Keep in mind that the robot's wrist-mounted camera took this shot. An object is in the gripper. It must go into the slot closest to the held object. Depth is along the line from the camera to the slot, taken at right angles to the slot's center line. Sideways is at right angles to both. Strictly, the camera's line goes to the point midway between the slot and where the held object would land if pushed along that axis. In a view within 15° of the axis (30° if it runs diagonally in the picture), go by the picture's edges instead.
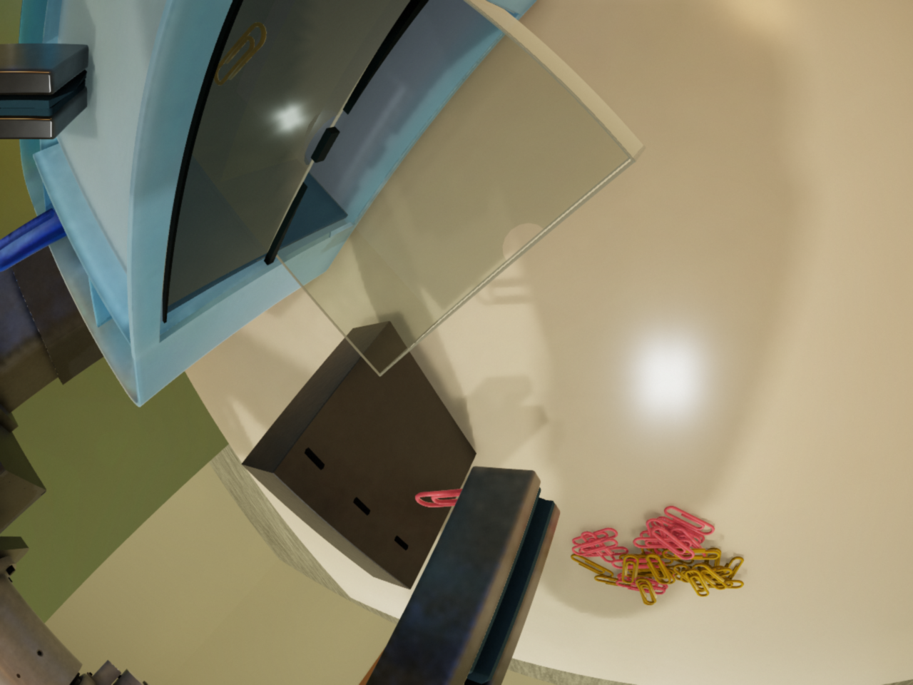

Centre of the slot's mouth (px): [361, 506]
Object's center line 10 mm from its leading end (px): [443, 498]
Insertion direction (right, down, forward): [-0.81, 0.11, 0.57]
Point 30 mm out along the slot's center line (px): [426, 520]
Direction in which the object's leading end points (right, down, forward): [-0.87, 0.24, 0.42]
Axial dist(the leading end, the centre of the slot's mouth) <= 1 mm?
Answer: No
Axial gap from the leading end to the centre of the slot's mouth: 24 mm
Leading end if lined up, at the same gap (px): [412, 517]
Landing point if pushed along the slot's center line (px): [366, 491]
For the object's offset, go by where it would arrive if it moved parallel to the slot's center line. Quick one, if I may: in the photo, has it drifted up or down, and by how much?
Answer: Up, 6 mm
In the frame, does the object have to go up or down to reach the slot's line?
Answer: It has to go down in the frame.
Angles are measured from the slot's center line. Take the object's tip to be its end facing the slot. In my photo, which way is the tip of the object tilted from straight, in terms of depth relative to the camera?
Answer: Toward the camera
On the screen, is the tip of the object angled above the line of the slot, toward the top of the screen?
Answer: No
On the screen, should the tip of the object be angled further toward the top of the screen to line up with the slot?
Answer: Yes
